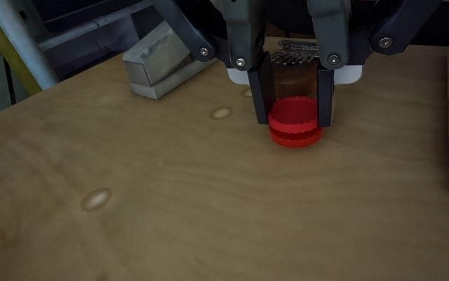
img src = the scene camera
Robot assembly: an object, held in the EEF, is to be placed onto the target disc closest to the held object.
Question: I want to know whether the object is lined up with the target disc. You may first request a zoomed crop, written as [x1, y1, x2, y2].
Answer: [220, 50, 330, 160]
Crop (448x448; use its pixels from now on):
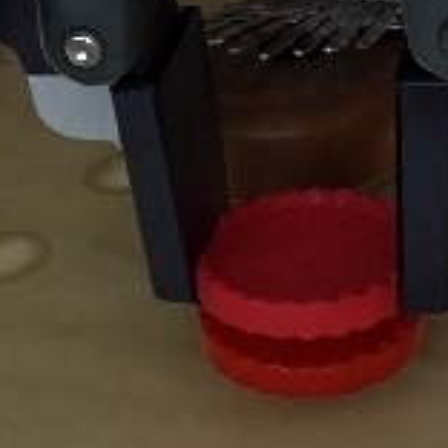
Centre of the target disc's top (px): (307, 299)
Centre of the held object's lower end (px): (306, 277)
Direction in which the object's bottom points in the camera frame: [0.19, 0.79, 0.58]
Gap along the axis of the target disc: 4.2 mm
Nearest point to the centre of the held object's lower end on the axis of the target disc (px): (306, 276)
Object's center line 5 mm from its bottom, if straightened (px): (305, 247)
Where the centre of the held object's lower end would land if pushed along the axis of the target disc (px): (307, 300)
